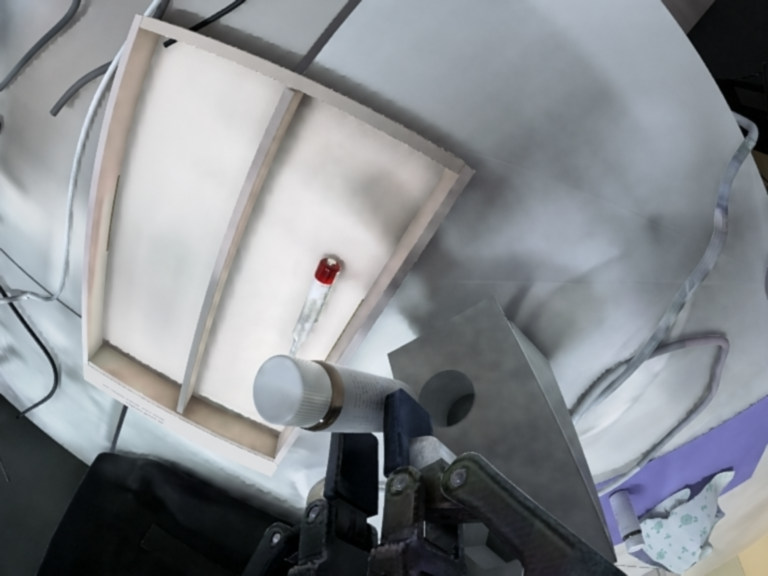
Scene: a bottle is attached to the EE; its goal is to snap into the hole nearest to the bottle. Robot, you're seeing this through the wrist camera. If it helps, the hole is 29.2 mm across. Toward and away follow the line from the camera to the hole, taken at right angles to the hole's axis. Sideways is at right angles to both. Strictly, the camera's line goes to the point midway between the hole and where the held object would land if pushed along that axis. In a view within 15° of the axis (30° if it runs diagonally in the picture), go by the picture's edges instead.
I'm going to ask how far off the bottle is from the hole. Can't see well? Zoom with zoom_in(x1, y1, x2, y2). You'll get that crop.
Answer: zoom_in(290, 256, 610, 576)
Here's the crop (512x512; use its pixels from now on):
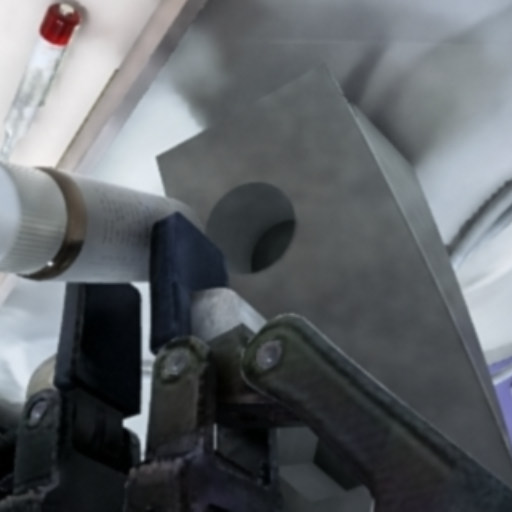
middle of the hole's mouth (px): (249, 227)
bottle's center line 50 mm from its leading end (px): (62, 227)
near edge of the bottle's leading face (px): (200, 261)
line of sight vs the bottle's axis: 27°
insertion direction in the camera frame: [0.51, 0.53, 0.67]
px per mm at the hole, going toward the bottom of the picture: 3.4
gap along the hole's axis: 17 mm
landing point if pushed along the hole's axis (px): (195, 256)

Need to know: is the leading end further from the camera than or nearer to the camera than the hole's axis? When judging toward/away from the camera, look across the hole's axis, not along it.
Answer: further

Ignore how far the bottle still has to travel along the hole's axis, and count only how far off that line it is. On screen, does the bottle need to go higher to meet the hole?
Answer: Yes

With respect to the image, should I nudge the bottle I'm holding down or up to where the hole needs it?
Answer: up

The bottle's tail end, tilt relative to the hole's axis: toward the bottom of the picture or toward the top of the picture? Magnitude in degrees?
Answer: down, 10°

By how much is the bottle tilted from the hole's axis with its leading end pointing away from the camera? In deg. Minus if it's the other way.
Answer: 11

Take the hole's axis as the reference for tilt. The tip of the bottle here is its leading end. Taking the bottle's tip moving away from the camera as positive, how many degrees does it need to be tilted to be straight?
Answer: -11°
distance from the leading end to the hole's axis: 19 mm
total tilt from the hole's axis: 15°
